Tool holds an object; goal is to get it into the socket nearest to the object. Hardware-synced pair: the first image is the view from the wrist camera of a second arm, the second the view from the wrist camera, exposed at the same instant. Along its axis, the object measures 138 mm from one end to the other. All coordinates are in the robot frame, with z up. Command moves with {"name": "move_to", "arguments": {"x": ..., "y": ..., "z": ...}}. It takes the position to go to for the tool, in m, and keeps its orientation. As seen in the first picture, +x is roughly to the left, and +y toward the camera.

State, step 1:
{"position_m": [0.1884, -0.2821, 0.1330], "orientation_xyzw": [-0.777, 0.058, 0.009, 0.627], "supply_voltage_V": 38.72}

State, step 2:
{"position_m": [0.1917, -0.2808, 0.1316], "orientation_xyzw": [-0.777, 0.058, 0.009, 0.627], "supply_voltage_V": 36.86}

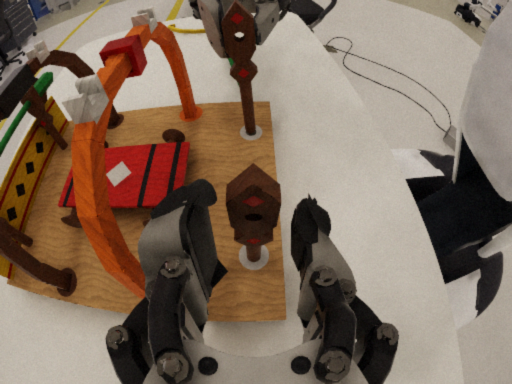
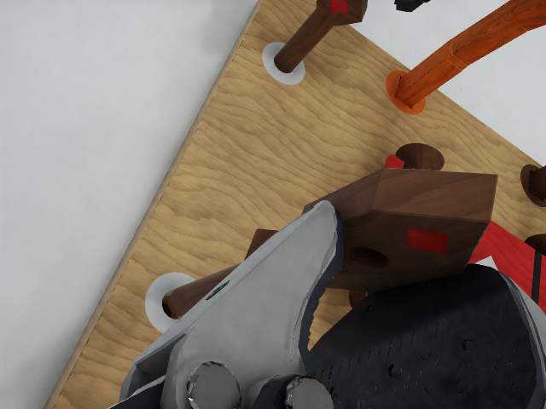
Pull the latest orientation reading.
[-0.777, 0.058, 0.009, 0.627]
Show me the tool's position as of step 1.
[0.1884, -0.2821, 0.1330]
